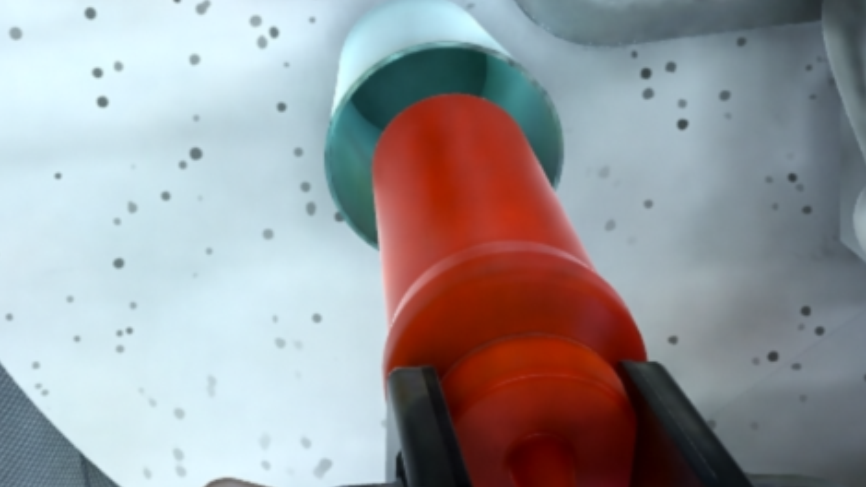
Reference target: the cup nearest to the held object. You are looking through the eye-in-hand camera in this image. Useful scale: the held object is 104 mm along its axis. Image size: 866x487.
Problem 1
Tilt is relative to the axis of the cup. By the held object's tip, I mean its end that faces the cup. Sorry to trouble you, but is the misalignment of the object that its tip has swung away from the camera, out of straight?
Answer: No
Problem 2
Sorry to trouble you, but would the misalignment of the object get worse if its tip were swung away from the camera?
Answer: No
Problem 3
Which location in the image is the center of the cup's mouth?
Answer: [444, 158]
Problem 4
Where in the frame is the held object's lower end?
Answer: [449, 163]
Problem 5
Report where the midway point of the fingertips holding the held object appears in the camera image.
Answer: [522, 428]
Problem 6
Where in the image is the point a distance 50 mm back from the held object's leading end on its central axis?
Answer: [490, 297]
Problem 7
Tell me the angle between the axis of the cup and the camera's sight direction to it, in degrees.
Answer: 21°
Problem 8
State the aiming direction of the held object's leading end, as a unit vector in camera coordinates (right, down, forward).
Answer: [-0.02, -0.39, 0.92]
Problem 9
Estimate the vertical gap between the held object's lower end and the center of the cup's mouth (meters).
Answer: 0.0036 m
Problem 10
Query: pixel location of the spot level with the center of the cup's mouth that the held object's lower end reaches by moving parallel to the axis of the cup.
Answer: [447, 157]
